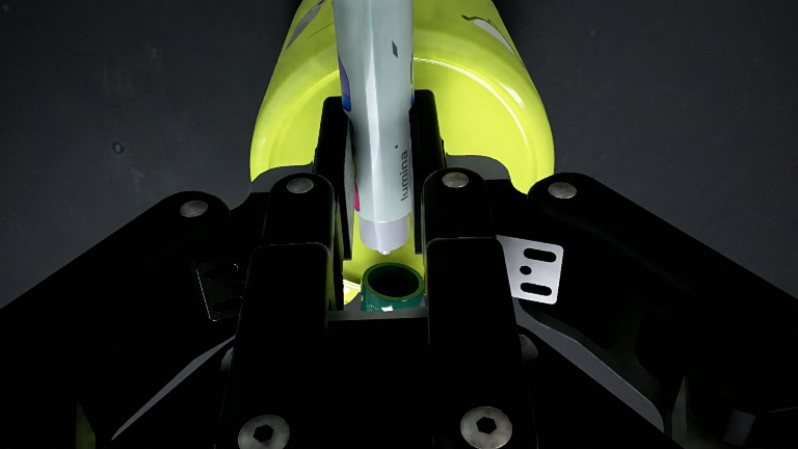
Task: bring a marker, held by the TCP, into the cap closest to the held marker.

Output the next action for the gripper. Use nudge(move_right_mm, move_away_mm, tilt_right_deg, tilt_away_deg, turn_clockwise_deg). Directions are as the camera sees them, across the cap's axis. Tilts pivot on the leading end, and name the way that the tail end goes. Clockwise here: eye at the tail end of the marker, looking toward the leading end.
nudge(3.2, 3.4, 7, 12, 0)

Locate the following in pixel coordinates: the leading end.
[385, 252]

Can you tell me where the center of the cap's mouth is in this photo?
[393, 280]

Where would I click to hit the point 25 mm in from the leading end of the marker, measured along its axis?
[381, 183]

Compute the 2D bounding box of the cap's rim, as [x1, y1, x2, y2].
[367, 265, 418, 296]

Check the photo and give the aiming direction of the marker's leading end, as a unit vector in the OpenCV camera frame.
[0.02, 0.72, 0.69]

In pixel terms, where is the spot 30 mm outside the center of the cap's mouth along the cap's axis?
[405, 190]

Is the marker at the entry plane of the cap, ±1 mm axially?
no

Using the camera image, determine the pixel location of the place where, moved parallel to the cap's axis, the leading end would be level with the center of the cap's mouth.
[381, 286]
